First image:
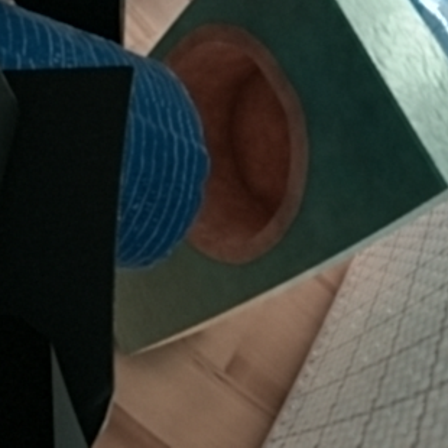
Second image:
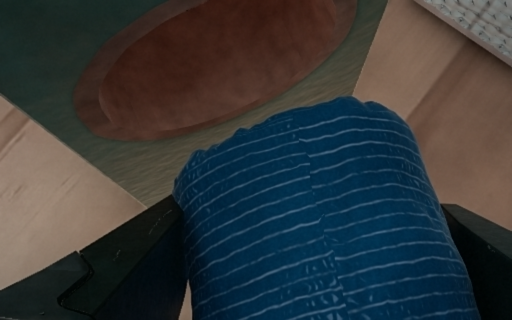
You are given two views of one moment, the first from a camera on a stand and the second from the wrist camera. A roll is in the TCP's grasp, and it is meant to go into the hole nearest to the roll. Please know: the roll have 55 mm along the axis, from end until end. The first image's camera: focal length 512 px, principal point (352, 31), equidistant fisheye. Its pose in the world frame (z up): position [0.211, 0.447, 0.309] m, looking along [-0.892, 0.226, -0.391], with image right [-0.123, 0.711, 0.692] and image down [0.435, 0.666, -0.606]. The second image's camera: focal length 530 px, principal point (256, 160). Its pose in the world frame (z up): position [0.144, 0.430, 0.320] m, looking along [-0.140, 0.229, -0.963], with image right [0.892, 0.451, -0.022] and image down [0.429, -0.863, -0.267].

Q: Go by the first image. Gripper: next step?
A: Tilt the roll's back end 13.9 degrees toward the bottom of the picture and 3.5 degrees further from the camera, pivoting on its leading end. Move the roll 4.6 mm toward the top of the picture and 2.1 mm further from the camera. Then push it straight in.
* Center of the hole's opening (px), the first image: (212, 143)
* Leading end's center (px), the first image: (143, 168)
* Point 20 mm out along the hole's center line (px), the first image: (150, 148)
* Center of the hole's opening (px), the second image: (222, 68)
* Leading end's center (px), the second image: (288, 156)
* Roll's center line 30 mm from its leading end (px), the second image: (325, 300)
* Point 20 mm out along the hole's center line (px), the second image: (258, 148)
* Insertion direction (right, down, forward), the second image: [-0.39, -0.88, 0.25]
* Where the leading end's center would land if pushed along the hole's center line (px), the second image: (243, 59)
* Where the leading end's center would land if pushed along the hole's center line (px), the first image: (219, 160)

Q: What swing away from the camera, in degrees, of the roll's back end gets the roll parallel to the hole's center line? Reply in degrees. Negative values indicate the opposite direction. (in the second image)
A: +10.4

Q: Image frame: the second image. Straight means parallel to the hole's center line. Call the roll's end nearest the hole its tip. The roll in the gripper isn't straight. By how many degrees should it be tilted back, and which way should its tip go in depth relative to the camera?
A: 10.4°, tip toward the camera
